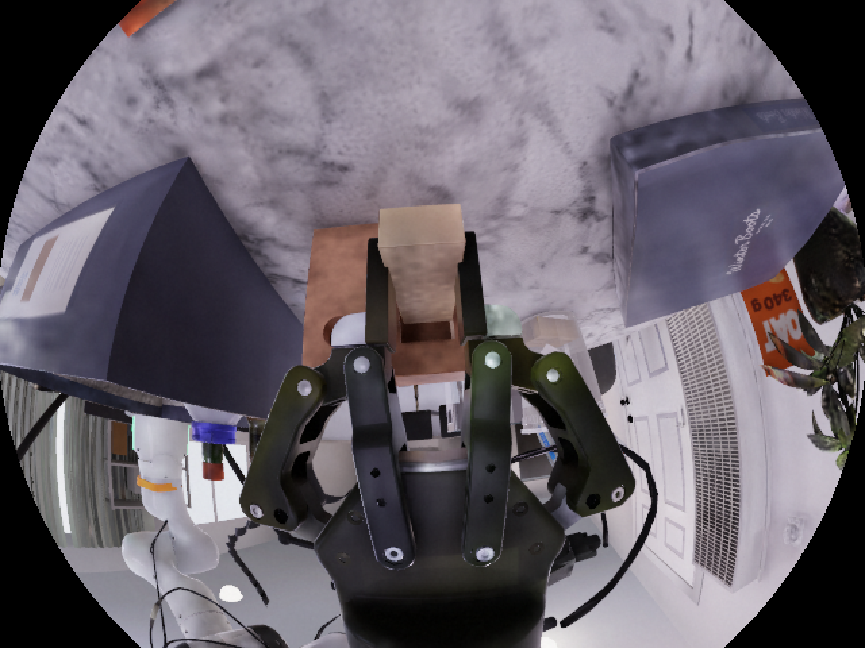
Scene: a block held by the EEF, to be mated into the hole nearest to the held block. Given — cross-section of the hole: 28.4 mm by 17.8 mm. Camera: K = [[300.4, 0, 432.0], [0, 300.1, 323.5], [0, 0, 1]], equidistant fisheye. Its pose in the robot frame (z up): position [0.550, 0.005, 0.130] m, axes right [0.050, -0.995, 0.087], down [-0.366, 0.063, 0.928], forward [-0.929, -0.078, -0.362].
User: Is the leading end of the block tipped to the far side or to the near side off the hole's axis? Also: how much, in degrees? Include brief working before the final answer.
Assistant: If it were straight, the block would be seen about 24° from end-on
It's seen about 20° from end-on
Its rear end leans 24 - 20 = 4° to the near side, so its leading end points to the far side
Answer: Far side, 4°
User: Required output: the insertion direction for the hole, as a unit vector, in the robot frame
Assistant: [-1.00, 0.00, 0.00]
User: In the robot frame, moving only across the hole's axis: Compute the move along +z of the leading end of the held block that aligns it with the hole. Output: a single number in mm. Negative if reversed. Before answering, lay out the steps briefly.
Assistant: Move right ≈ 0.5 mm, along [0.00, -0.99, 0.16]
Move to the far side ≈ -7.4 mm, along [0.00, -0.16, -0.99]
z: 0.5 × 0.16 + -7.4 × -0.99 = 7.4 mm
Answer: +7.4
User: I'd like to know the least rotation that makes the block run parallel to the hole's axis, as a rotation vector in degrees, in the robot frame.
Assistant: [0, 4, -4]
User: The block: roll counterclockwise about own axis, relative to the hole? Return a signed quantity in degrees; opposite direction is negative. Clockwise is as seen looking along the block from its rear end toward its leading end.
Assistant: -2
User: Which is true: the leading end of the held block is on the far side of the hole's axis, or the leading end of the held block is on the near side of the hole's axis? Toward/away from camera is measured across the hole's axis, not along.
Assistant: Far side
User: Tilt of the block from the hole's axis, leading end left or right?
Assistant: Right
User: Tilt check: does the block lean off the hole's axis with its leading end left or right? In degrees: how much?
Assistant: Right, 3°
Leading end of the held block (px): [427, 309]
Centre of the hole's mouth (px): [426, 324]
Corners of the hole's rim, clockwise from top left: [398, 311], [451, 307], [455, 338], [401, 343]
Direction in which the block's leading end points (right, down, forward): [0.01, 0.29, 0.96]
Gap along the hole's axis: 3.6 mm
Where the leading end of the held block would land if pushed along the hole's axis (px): [427, 312]
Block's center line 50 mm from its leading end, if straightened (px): [431, 254]
